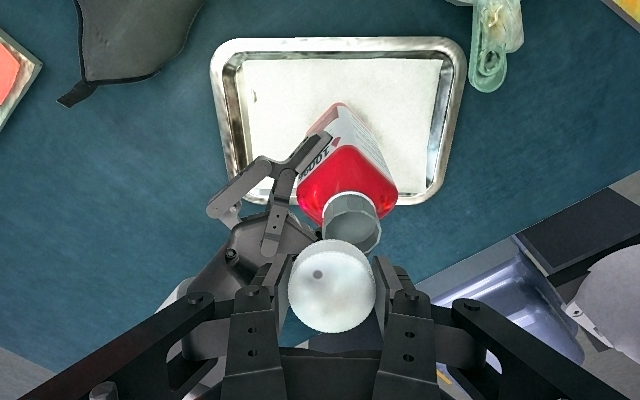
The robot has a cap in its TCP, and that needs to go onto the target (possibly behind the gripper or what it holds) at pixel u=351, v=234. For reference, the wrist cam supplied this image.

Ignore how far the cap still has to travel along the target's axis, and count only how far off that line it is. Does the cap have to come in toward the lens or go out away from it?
in
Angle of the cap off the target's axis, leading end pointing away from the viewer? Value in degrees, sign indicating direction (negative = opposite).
20
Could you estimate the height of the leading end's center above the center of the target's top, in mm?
32.4
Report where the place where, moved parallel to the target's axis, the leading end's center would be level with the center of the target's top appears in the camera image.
[330, 237]
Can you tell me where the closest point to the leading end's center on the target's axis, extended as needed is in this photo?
[356, 273]
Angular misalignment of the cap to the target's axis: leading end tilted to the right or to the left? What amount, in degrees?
1° left
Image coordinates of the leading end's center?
[331, 277]
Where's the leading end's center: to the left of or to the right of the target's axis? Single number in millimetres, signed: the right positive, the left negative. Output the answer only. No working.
-12.5
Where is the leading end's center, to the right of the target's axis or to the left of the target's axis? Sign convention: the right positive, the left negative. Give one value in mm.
-12.5
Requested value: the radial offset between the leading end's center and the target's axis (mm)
12.6
